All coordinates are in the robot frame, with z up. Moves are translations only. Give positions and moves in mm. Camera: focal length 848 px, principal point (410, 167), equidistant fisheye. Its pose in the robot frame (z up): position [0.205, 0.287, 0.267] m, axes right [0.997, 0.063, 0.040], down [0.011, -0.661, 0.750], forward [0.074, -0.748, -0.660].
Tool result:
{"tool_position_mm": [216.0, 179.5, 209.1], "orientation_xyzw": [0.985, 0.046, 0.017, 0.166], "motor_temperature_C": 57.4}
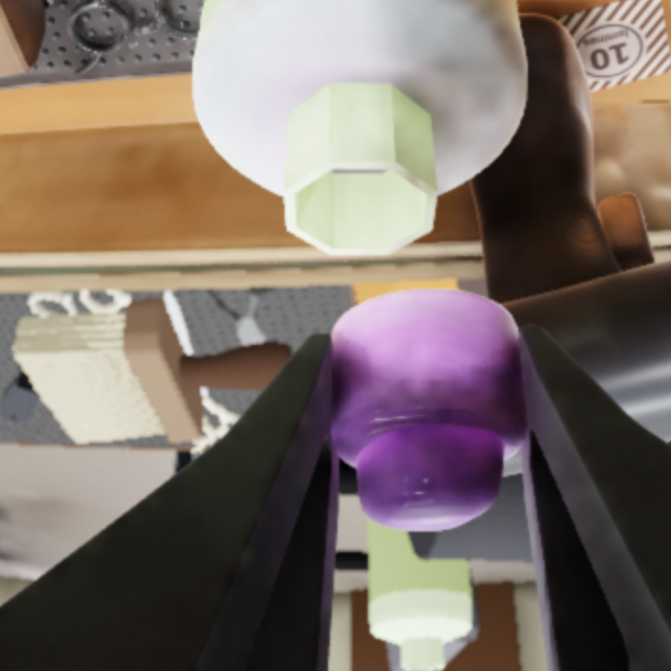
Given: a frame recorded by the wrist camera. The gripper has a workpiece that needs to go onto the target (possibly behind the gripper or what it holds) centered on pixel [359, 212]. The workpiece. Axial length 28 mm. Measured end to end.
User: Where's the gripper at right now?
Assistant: [216.0, 179.5, 209.1]

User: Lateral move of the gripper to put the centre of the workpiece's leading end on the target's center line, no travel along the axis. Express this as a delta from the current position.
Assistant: [-9.6, 15.6, 0.0]
